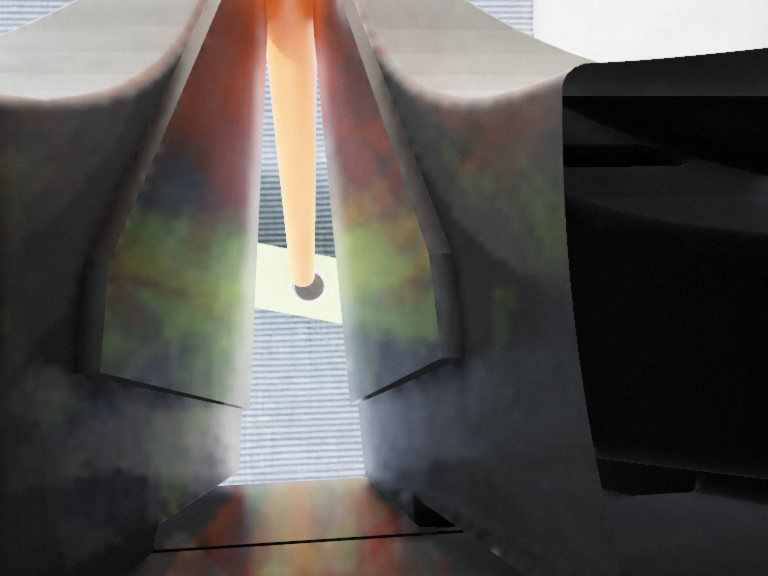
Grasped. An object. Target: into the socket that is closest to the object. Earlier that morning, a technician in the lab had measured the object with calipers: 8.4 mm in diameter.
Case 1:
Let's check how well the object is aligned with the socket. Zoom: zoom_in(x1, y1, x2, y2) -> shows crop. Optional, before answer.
zoom_in(240, 220, 340, 320)
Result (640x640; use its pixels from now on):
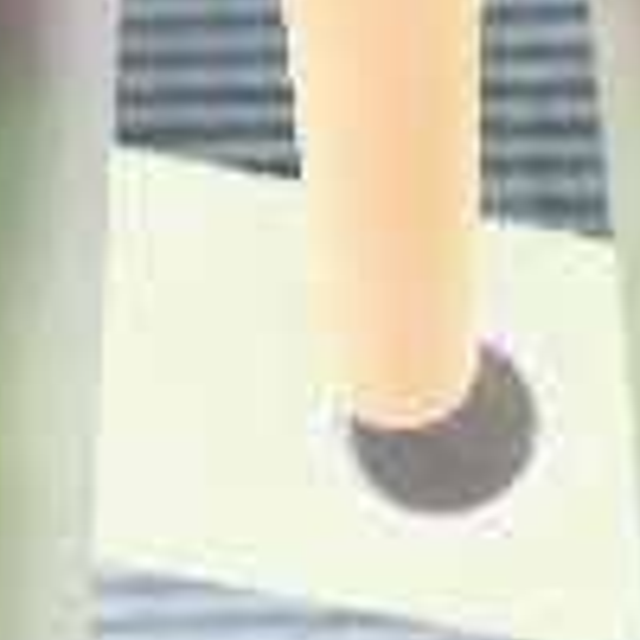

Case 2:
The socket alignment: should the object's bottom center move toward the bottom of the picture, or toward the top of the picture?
down

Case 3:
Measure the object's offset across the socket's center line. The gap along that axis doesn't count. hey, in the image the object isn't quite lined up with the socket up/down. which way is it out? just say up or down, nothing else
up
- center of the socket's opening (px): [438, 413]
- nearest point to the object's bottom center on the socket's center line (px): [432, 404]

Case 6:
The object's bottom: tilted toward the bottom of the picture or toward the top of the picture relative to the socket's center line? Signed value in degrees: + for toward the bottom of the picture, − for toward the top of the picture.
14

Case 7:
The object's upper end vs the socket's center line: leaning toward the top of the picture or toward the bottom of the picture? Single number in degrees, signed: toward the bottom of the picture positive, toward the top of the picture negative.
-14
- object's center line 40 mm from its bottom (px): [388, 122]
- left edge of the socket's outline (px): [332, 413]
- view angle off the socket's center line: 1°
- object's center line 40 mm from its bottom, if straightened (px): [383, 329]
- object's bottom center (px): [400, 357]
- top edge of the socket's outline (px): [438, 309]
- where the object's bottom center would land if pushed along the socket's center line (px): [408, 371]

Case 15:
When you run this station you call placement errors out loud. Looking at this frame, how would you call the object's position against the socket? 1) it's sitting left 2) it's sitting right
1

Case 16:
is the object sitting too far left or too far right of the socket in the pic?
too far left
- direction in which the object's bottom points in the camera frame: [-0.10, 0.26, 0.96]
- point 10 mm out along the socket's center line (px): [436, 409]
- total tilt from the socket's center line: 14°
